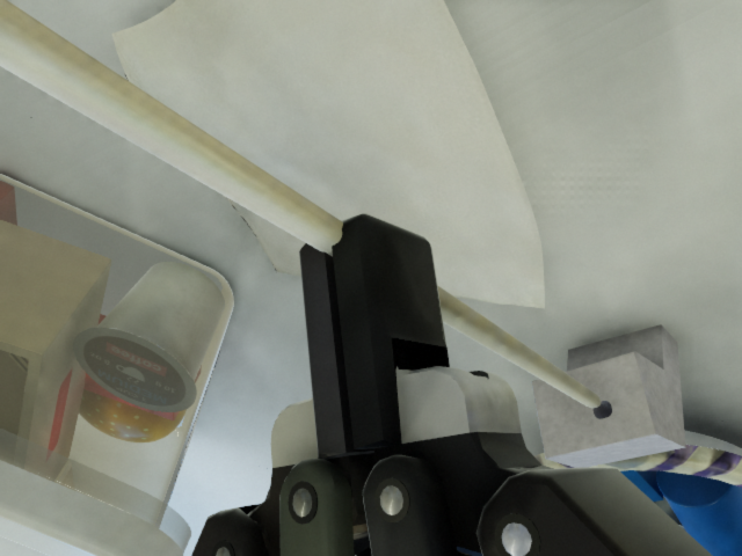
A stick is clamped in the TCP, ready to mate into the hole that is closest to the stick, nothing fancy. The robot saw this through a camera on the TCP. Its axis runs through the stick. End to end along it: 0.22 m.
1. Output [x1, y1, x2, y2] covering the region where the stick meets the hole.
[540, 360, 660, 480]
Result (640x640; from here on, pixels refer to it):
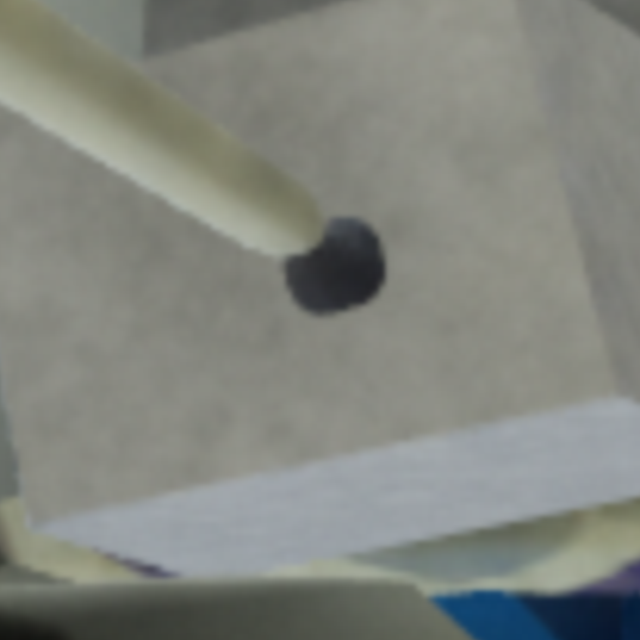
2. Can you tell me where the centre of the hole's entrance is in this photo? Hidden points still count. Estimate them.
x=333, y=265
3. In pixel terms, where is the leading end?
x=296, y=228
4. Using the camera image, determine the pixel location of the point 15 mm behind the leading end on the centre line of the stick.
x=184, y=157
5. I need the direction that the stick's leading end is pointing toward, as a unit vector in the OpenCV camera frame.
[0.62, 0.37, 0.70]
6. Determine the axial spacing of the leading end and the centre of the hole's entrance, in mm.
11.9
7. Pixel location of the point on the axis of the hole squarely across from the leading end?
x=243, y=224
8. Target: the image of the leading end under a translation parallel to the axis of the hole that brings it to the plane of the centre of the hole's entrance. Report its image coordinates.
x=386, y=269
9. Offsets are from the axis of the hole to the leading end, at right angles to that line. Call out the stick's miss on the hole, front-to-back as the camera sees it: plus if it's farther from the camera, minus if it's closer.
-2.8 mm
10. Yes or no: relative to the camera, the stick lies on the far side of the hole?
No
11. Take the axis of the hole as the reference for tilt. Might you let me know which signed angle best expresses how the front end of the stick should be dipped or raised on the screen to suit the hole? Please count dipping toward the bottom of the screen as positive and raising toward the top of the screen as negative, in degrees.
-3°
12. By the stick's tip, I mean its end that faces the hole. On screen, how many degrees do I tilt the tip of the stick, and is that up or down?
3°, up
